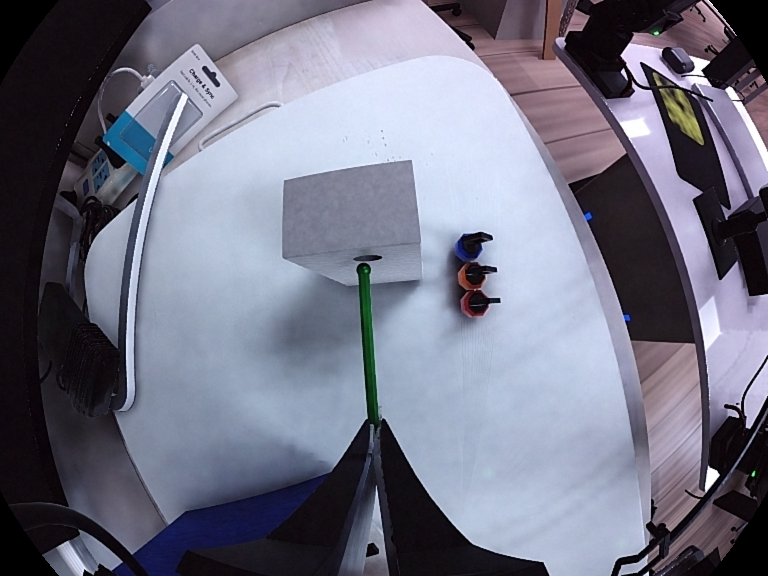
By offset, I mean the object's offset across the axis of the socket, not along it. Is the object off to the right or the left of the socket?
It's off to the left.
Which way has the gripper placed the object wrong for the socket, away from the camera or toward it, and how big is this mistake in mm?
Toward the camera, 3.9 mm.
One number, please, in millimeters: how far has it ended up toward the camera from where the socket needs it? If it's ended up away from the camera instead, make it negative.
+3.9 mm
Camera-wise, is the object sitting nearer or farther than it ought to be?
nearer
